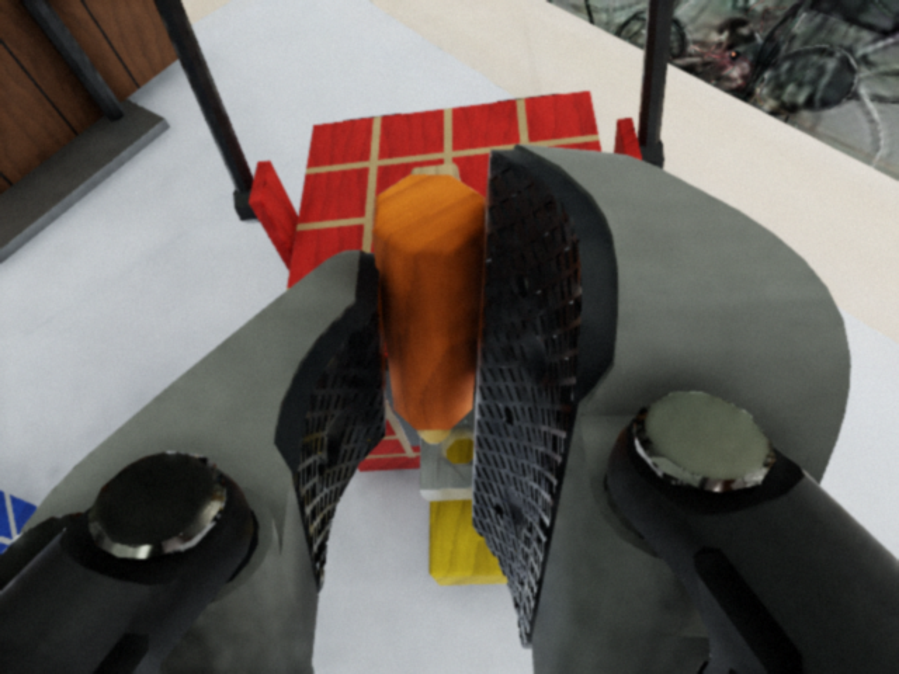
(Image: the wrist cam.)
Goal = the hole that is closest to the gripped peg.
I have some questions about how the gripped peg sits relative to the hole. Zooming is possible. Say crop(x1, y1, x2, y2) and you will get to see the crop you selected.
crop(320, 340, 500, 520)
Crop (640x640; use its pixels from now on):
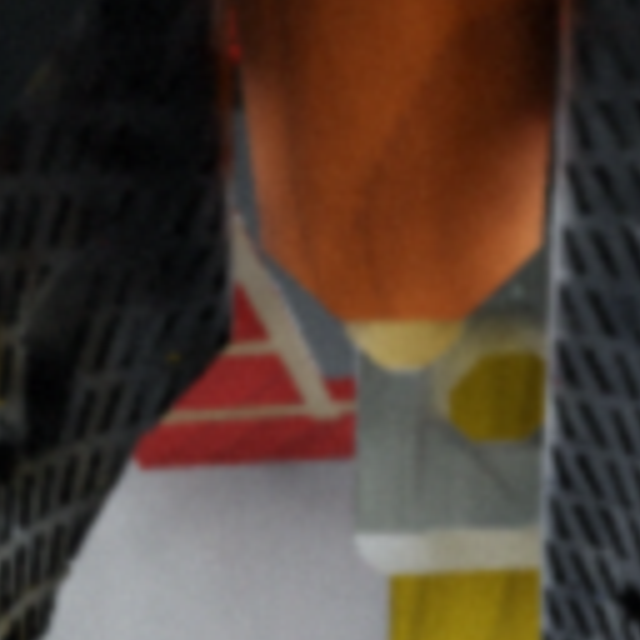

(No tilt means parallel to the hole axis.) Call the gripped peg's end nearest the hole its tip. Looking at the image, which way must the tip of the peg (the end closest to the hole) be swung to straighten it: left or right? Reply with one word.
right

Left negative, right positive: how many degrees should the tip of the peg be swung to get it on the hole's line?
10°

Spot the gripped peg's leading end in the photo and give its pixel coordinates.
[404, 345]

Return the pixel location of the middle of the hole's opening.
[497, 372]

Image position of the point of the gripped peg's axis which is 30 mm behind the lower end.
[398, 35]

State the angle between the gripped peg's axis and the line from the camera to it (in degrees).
26°

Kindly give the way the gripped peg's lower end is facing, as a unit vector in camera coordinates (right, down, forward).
[-0.01, 0.57, 0.82]

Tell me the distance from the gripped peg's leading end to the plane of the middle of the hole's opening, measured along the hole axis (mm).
6.0 mm

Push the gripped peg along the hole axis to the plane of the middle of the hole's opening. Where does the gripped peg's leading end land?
[422, 387]
